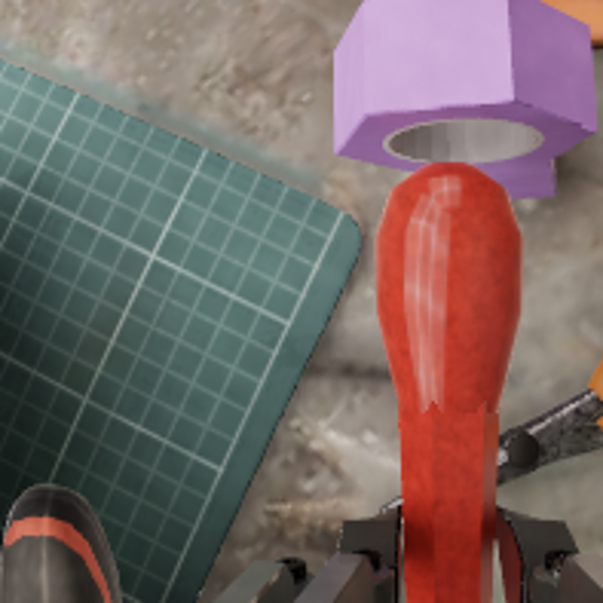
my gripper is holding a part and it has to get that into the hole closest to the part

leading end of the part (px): [448, 169]
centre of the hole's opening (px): [463, 142]
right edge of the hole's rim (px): [537, 140]
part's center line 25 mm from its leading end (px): [449, 272]
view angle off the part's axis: 76 deg
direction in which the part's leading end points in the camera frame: [0.00, -1.00, 0.04]
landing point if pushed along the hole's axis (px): [446, 115]
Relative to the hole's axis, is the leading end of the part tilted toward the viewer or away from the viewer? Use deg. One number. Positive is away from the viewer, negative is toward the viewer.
-1
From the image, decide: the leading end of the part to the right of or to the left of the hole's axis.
left
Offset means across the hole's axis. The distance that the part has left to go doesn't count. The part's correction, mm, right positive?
3.9 mm
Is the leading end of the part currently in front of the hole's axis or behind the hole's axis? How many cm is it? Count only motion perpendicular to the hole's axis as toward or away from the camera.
Unclear from this view: probably between 3.00 cm in front and 1.70 cm in front. A closer look or another angle would help.
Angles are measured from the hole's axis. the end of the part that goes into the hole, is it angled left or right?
right
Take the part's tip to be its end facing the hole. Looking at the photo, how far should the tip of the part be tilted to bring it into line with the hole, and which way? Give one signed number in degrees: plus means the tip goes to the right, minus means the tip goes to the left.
-2°
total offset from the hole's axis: 2.47 cm
